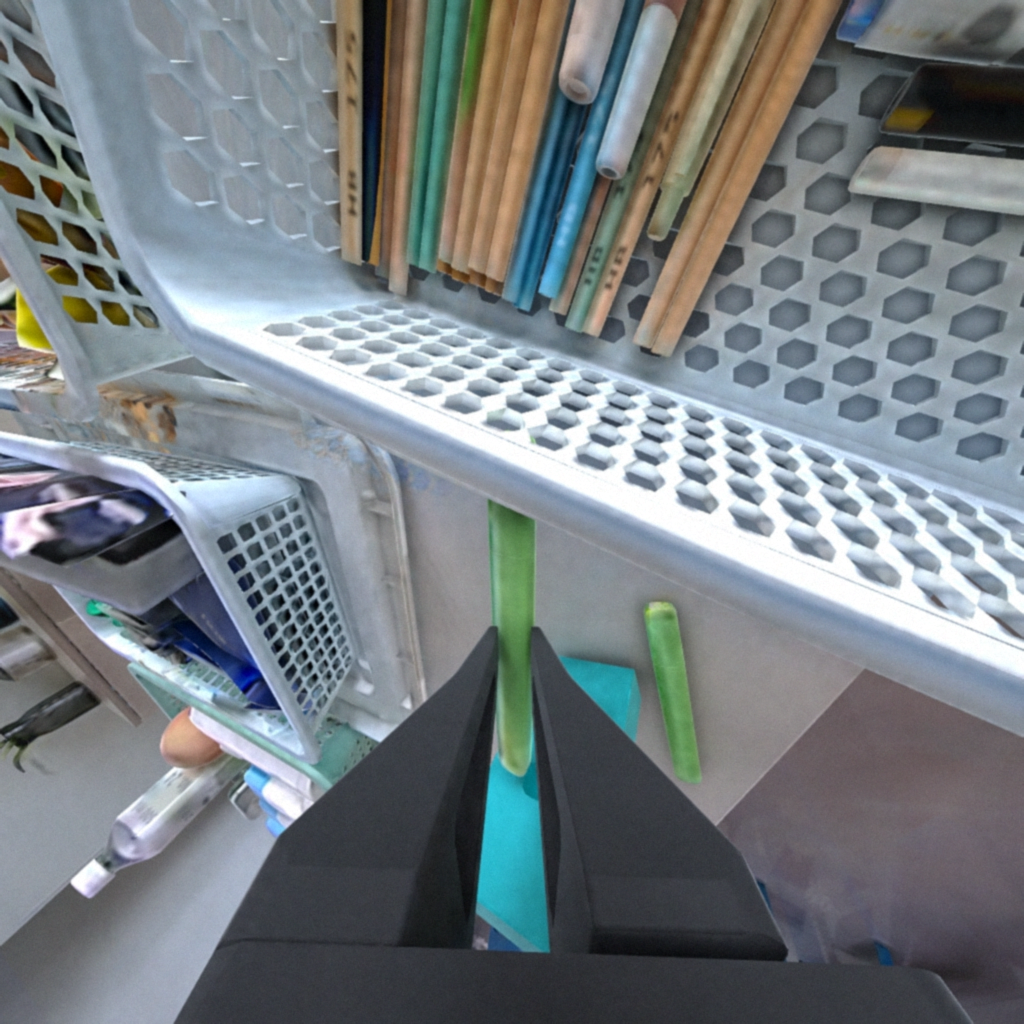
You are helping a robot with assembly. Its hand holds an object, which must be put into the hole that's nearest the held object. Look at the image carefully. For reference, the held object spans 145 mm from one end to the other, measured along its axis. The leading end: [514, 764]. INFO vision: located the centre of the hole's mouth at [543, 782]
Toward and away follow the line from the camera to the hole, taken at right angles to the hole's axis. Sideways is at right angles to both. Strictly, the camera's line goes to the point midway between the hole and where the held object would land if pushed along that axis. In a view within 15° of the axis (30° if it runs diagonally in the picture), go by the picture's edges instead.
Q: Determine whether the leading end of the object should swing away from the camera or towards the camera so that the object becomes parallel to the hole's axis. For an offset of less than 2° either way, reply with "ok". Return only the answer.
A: Towards
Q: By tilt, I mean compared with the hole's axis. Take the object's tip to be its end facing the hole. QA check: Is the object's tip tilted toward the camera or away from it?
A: The tip is tilted 7° away from the camera.
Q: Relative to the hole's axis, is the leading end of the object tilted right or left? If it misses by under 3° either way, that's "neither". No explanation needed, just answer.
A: Left
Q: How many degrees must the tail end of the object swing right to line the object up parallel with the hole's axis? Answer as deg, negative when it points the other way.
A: -16
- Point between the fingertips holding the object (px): [514, 639]
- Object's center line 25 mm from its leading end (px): [514, 724]
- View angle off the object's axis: 31°
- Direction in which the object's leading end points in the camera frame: [0.01, 0.94, 0.34]
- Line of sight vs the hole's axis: 31°
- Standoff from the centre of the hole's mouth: 1.79 cm
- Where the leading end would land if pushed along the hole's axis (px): [526, 788]
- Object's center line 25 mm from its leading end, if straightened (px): [497, 726]
